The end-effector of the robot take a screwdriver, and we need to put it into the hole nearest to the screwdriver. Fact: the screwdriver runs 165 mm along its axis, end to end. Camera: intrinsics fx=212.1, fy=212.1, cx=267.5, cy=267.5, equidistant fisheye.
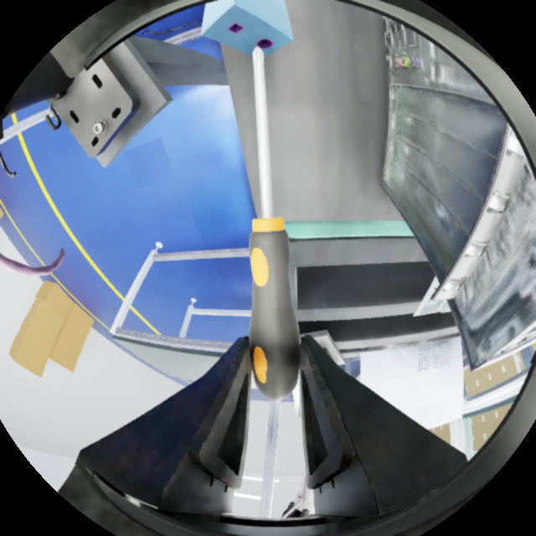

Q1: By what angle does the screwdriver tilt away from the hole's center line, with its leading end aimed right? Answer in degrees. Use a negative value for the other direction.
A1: 0
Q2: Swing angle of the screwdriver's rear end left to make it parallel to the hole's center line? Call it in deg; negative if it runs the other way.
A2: 0
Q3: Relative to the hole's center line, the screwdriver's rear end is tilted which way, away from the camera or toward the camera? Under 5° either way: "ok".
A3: ok
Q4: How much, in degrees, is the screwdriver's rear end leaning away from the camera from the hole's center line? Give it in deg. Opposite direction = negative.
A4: 1
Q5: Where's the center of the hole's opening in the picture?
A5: x=264, y=43
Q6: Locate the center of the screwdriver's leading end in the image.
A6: x=257, y=47
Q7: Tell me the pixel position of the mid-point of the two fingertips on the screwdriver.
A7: x=275, y=346
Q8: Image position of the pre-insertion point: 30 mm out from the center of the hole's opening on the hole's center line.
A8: x=269, y=91
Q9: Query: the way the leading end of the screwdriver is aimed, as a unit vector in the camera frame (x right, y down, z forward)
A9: [-0.06, -0.97, -0.25]
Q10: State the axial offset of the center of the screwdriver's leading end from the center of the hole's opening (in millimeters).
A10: 2.1 mm
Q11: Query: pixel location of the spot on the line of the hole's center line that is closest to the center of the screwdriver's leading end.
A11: x=265, y=46
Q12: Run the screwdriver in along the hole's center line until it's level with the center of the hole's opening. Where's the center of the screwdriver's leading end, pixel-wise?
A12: x=257, y=44
